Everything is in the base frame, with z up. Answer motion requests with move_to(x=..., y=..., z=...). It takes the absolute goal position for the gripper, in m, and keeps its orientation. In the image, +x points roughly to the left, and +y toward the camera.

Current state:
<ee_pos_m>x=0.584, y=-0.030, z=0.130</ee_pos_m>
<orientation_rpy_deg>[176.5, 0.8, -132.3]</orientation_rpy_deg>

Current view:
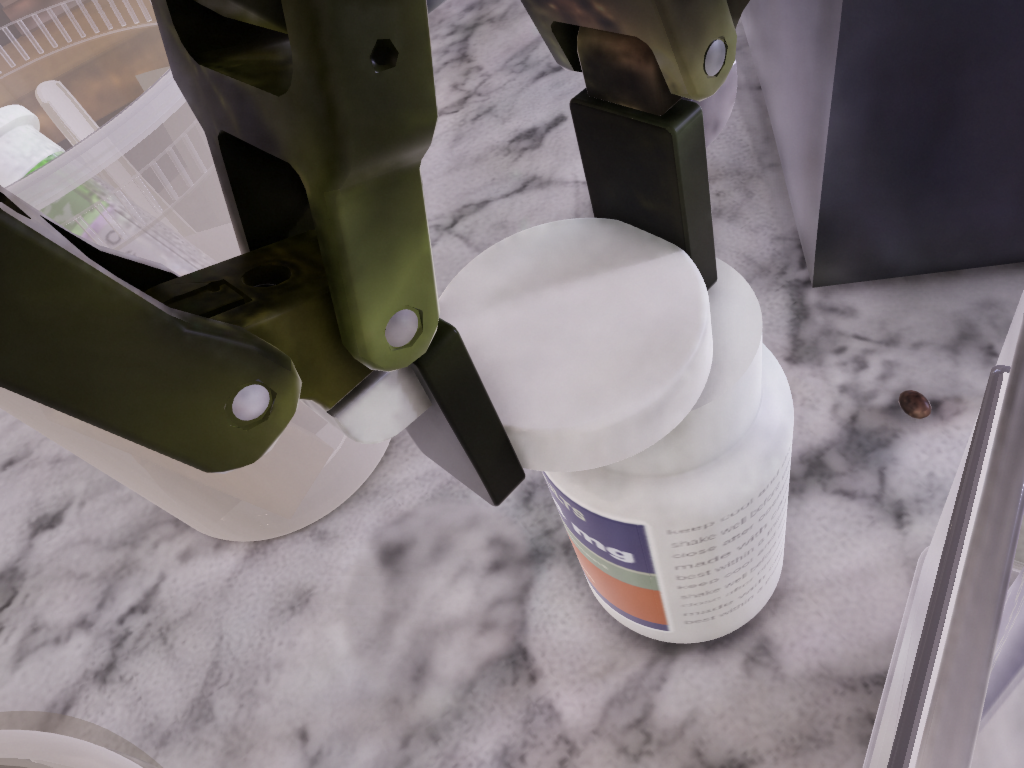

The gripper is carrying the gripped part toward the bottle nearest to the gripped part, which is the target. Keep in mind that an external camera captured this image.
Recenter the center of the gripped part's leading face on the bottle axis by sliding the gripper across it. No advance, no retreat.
move_to(x=0.572, y=-0.037, z=0.130)

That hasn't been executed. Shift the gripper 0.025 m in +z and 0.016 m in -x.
move_to(x=0.568, y=-0.030, z=0.155)

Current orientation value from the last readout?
[176.5, 0.8, -132.3]
